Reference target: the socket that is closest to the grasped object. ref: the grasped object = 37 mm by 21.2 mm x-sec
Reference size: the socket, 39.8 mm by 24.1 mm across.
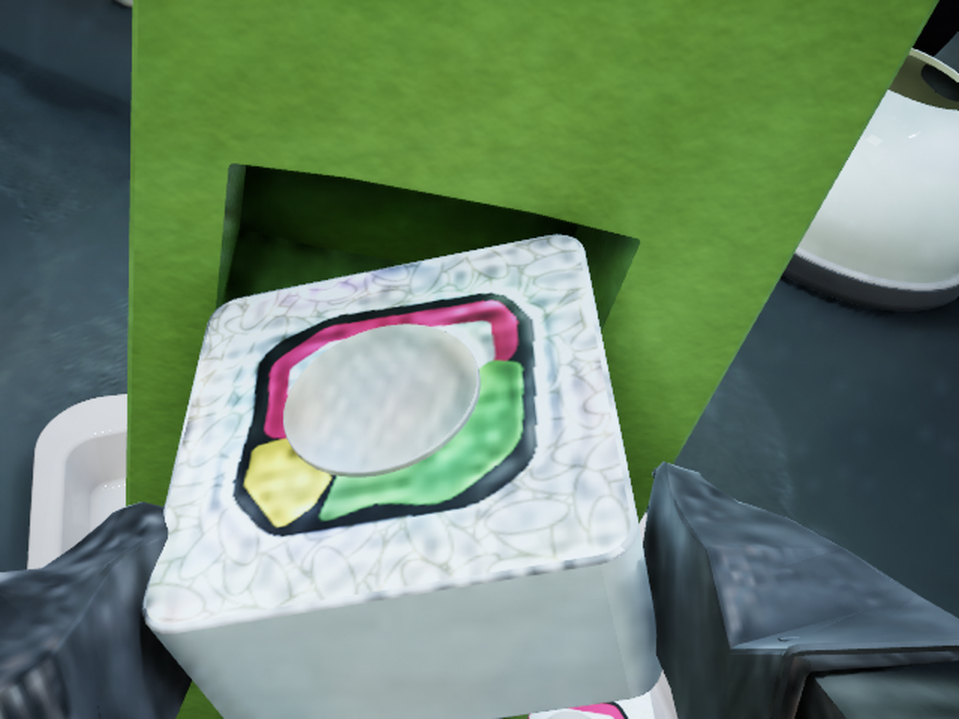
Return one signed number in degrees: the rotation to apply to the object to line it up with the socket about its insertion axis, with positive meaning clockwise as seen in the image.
26
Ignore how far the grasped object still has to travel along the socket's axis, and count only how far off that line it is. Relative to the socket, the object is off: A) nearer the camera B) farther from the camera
B
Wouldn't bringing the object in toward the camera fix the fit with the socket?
Yes
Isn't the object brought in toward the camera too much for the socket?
No
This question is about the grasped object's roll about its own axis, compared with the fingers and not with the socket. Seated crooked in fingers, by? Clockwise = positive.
-11°
